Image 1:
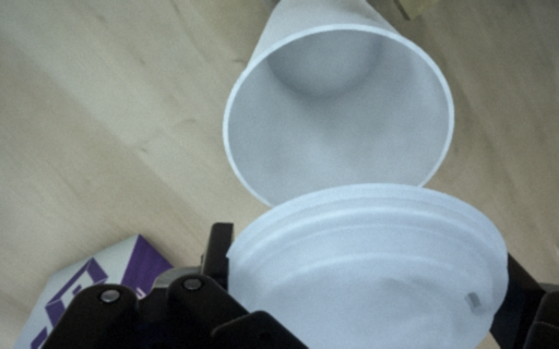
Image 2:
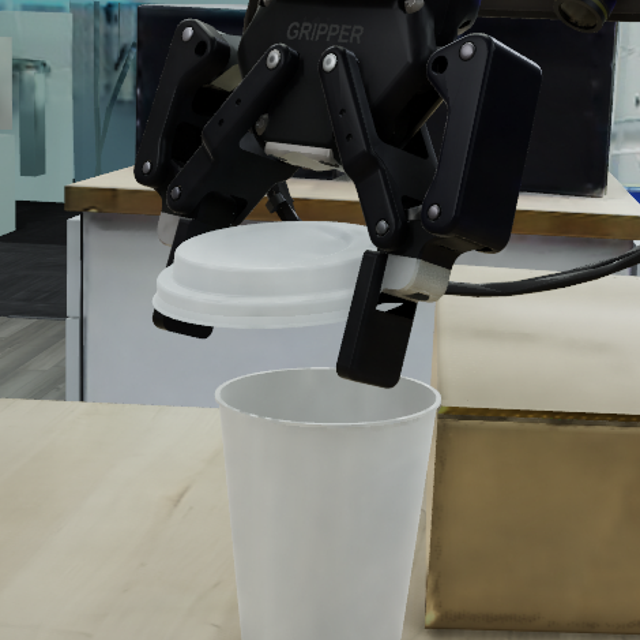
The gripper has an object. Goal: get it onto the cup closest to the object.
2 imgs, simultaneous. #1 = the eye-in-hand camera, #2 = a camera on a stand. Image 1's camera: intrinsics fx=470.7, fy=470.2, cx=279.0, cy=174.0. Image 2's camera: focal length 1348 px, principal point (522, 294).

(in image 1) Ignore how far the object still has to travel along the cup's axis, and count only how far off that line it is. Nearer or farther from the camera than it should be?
farther

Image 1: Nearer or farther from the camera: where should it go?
nearer

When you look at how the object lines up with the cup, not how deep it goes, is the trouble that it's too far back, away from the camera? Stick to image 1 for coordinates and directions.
Yes

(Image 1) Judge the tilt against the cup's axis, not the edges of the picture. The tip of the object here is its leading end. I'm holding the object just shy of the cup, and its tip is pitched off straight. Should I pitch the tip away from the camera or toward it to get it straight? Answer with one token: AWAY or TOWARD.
AWAY

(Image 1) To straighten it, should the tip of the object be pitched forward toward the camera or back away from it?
The tip should be pitched back away from the camera.
